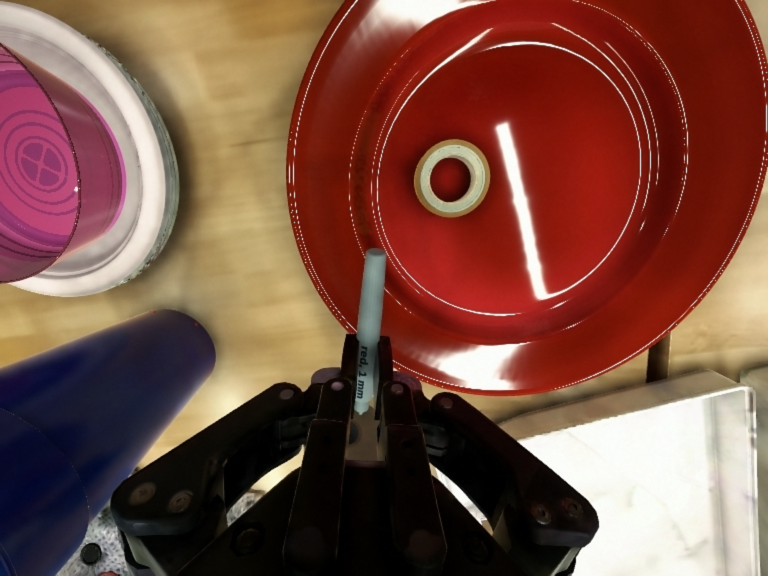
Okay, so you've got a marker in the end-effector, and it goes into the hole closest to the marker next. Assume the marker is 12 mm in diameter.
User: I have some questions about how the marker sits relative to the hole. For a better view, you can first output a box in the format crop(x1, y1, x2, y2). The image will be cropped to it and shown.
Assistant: crop(290, 330, 430, 470)
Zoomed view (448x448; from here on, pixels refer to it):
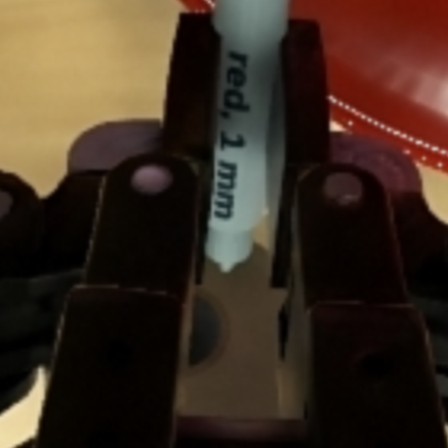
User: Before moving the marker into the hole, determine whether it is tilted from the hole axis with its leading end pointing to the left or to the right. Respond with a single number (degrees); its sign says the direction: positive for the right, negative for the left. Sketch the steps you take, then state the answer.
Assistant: Leading end at (225, 268)
50 mm back along its center line: (246, 58)
If it were straight, that would be at (239, 65)
The difference has a component of 6.8 px to the right
At about 6.37 px/mm, that's 6.8 / 6.37 = 1.1 mm
Its back end leans asin(1.1 / 50) = 1° that way, so its leading end points to the left
Final answer: -1
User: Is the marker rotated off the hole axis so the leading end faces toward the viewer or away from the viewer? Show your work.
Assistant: Leading end at (225, 268)
50 mm back along its center line: (246, 58)
If it were straight, that would be at (239, 65)
The difference has a component of 8.0 px away from the viewer
At about 4.44 px/mm, that's 8.0 / 4.44 = 1.8 mm
Its back end leans asin(1.8 / 50) = 2° that way, so its leading end points toward the viewer
Final answer: Toward
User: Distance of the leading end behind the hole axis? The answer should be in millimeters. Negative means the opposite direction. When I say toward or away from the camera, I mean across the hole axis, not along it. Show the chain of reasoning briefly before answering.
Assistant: Leading end at (225, 268), hole at (178, 329)
Gap along the axis ≈ 13.2 mm
Pushed straight in, it lands at (222, 313)
Its miss has a component of 16.7 px away from the viewer
Scale that way ≈ 4.82 px/mm
Offset = 16.7 / 4.82 = 3.5 mm
Final answer: 3.5
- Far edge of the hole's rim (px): (181, 291)
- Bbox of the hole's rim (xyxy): [135, 291, 221, 369]
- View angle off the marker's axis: 39 degrees
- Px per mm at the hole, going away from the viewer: 4.9
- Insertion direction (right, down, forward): [-0.08, 0.84, 0.54]
